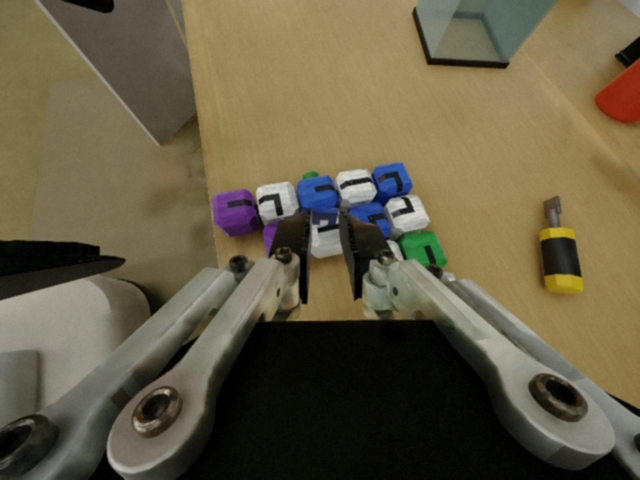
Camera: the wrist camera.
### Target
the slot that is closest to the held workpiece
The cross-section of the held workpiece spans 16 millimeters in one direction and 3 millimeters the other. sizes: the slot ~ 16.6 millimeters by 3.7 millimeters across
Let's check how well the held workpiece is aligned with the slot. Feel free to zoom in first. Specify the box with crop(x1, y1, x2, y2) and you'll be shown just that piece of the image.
crop(260, 160, 360, 260)
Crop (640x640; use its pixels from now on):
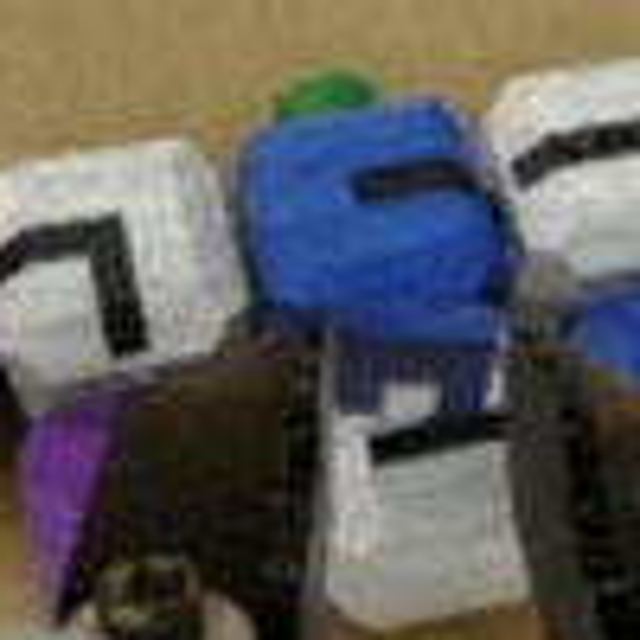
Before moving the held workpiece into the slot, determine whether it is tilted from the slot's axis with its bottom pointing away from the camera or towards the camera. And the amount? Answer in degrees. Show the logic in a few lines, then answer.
If it were straight, the held workpiece would be seen about 24° from end-on
It's seen about 21° from end-on
Its back end leans 24 - 21 = 3° towards the camera, so its bottom points away from the camera
=> away, 3°
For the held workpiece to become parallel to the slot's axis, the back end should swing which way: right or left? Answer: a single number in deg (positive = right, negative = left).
3
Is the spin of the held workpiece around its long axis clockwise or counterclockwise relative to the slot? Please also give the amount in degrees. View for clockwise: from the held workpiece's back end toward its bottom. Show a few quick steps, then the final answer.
Across its bottom, its midline runs from (337, 410) to (479, 411)
Matched to the slot, that would run from (339, 426) to (476, 395)
So it's rolled about 14° clockwise
=> clockwise, 14°
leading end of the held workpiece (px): (408, 411)
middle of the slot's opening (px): (445, 433)
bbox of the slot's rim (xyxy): [368, 404, 519, 461]
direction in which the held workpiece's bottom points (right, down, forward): [-0.01, 0.30, 0.95]
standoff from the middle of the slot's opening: 5.1 mm
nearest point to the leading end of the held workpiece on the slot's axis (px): (450, 414)
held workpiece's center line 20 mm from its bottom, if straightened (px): (428, 326)
